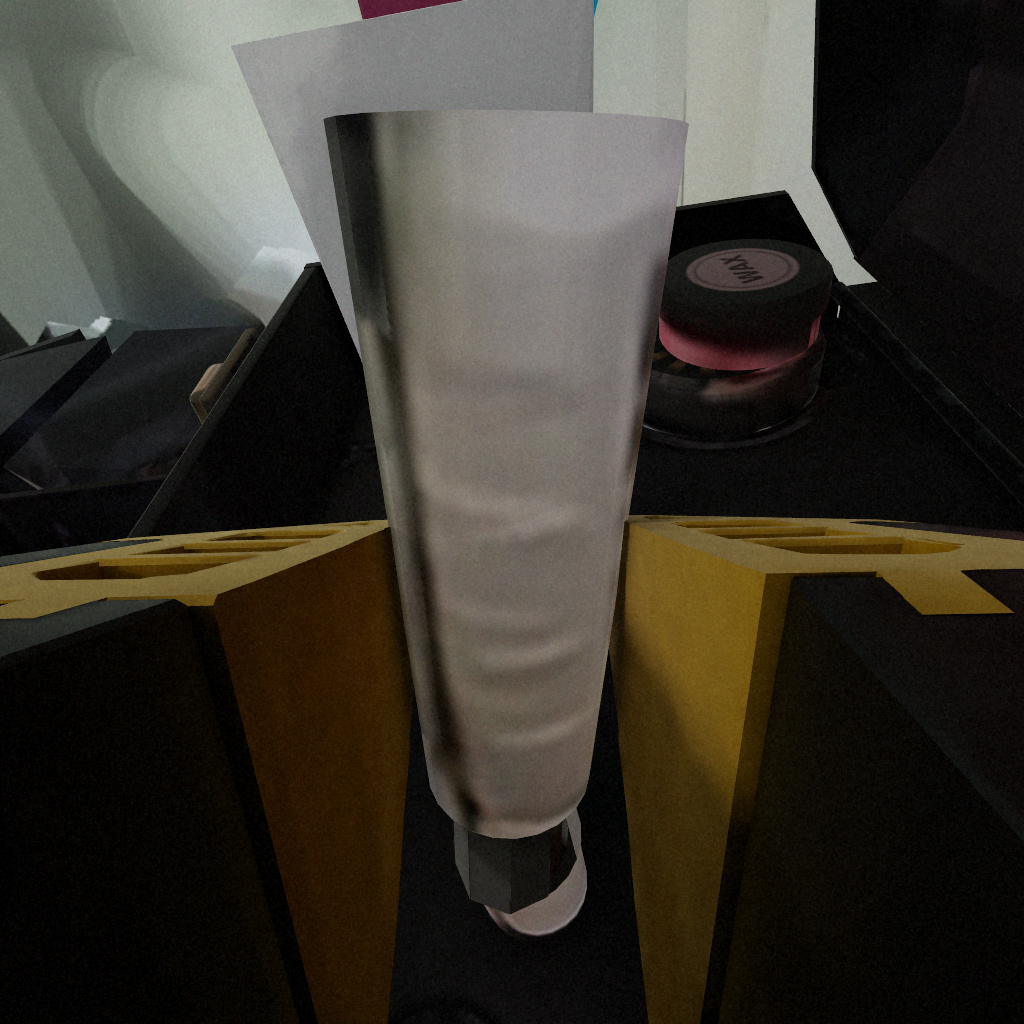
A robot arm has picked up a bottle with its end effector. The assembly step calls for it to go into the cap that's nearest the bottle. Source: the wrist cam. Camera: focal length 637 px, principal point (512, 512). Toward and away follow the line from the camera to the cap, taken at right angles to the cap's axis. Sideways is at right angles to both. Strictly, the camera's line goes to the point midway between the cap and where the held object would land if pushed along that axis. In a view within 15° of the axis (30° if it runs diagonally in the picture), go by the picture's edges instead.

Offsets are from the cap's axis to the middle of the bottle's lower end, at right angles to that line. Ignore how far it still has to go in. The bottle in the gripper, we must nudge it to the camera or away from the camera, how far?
Away from the camera, 6.5 mm.

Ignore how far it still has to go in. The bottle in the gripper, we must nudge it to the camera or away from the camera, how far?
Away from the camera, 6.5 mm.

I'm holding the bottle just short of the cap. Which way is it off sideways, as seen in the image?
Left.

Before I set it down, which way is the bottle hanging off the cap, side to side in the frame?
Left

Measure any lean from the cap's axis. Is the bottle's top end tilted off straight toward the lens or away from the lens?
Away from the lens, 10 degrees.

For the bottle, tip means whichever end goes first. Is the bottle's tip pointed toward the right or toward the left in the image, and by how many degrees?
Toward the left, 13°

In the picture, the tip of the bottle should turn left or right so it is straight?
right

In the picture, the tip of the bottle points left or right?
left
